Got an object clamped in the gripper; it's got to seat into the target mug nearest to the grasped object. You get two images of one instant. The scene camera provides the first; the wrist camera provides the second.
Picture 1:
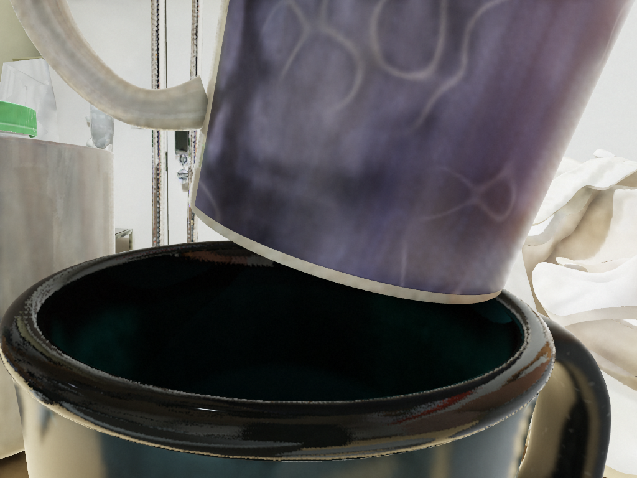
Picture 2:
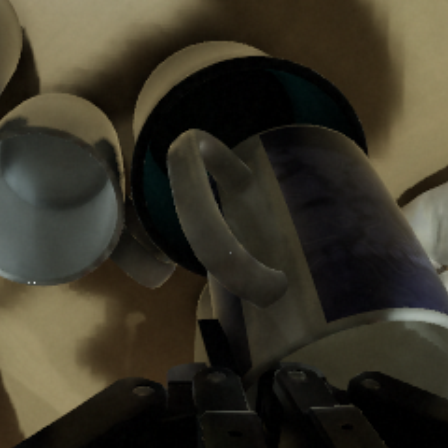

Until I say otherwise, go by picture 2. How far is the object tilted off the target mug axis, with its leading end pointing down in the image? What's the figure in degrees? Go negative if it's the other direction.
-13
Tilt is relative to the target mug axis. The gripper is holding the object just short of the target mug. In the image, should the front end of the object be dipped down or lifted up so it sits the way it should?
down
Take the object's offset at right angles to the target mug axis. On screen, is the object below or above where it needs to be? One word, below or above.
below
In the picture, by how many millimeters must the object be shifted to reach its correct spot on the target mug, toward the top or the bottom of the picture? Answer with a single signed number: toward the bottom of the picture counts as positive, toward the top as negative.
-5.6 mm
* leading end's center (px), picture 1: (343, 230)
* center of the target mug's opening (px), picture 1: (296, 277)
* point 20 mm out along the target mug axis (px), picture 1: (300, 191)
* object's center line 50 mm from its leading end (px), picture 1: (407, 13)
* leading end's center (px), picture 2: (289, 204)
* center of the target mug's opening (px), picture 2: (256, 180)
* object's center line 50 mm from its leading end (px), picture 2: (322, 293)
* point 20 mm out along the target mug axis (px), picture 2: (267, 199)
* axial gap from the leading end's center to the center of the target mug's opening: 10.6 mm
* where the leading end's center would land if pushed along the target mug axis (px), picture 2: (282, 194)
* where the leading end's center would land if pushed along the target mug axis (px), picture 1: (340, 271)
